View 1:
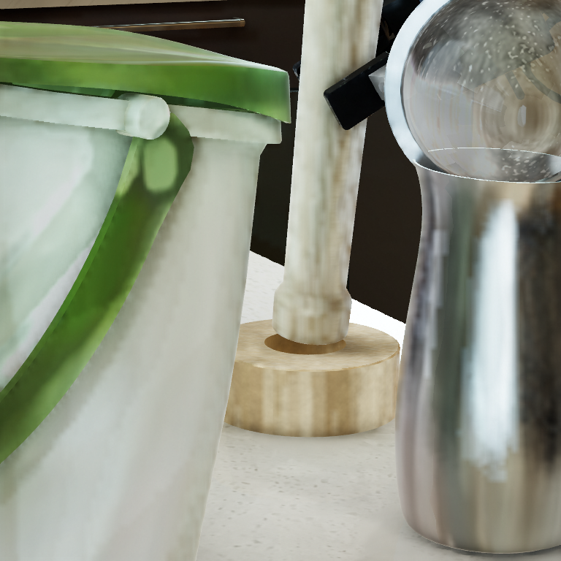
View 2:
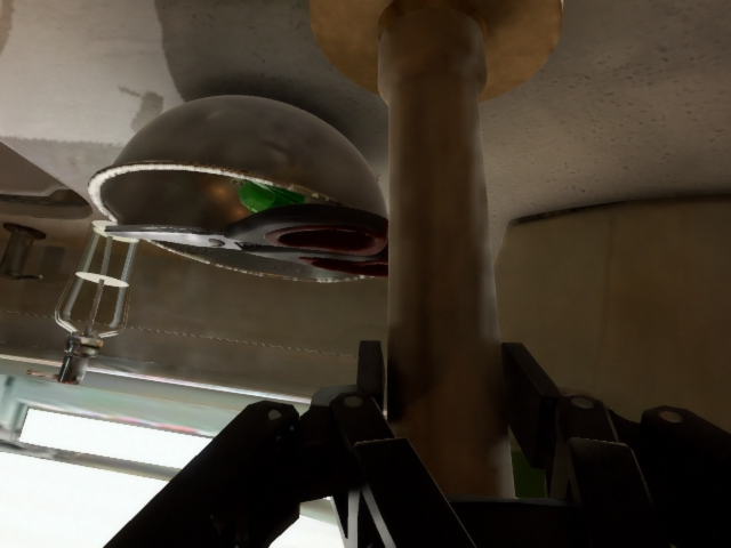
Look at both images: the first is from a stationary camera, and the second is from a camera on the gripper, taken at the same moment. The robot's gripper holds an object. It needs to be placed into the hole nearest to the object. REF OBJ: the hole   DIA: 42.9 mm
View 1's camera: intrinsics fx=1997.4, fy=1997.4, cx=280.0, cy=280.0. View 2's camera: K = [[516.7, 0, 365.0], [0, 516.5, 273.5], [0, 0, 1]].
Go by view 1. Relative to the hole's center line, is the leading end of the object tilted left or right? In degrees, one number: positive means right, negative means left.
-4
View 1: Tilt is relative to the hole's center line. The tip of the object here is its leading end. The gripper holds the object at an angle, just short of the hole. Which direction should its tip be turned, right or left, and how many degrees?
Right, 4 degrees
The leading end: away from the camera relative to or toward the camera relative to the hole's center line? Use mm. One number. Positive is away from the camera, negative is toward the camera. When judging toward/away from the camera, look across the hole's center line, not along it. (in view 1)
0.6
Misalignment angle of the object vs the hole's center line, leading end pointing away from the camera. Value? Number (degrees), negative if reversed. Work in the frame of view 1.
7
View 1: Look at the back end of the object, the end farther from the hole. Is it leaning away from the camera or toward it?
Toward it
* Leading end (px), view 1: (309, 330)
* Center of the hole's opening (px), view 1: (305, 342)
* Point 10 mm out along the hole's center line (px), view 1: (305, 324)
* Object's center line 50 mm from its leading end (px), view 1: (319, 239)
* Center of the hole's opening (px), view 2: (430, 34)
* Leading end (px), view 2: (430, 44)
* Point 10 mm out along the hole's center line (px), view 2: (428, 55)
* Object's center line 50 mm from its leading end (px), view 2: (435, 159)
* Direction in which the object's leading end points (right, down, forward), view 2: [0.00, -0.95, 0.30]
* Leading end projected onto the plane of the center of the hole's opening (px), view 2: (432, 30)
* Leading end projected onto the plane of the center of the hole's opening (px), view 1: (309, 342)
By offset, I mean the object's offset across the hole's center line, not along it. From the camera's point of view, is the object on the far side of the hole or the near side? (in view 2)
The near side
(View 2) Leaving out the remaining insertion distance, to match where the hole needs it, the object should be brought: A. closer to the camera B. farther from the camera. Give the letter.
B
